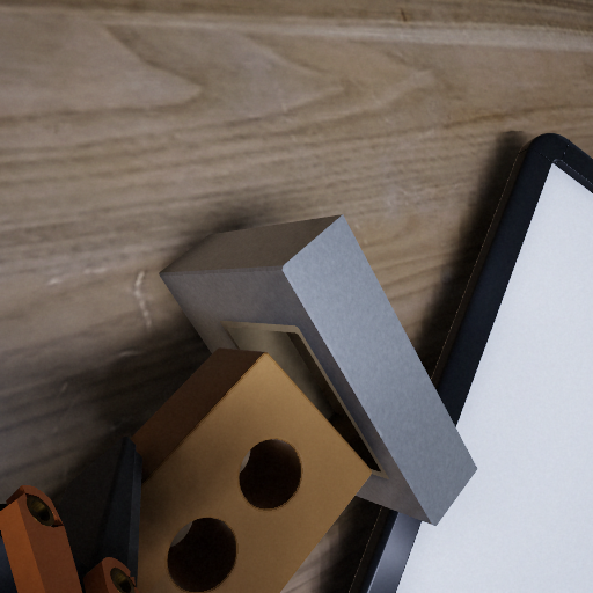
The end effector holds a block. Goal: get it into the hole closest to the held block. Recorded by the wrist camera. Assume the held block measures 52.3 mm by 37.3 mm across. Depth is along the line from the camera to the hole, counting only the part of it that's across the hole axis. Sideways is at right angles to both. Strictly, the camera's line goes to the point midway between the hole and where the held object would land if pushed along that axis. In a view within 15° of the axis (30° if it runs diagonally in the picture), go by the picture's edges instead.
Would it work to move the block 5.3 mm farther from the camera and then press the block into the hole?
No. Tilt the block's tail end 3 degrees left and 7 degrees closer to the camera, pivoting on its leading end. Roll it 7 degrees clockwise, as seen from its tail end. Then make that move, and push it straight in.
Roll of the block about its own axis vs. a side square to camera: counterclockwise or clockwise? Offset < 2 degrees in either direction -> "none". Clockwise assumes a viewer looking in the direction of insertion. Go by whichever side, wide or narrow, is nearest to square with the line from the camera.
clockwise
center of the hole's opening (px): [301, 397]
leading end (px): [293, 406]
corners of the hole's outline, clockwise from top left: [225, 326], [297, 333], [382, 472], [304, 447]
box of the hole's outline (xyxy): [225, 326, 382, 472]
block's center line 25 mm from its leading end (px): [240, 466]
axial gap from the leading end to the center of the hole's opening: 6.1 mm
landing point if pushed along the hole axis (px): [306, 393]
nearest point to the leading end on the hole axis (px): [289, 409]
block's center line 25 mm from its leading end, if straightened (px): [238, 462]
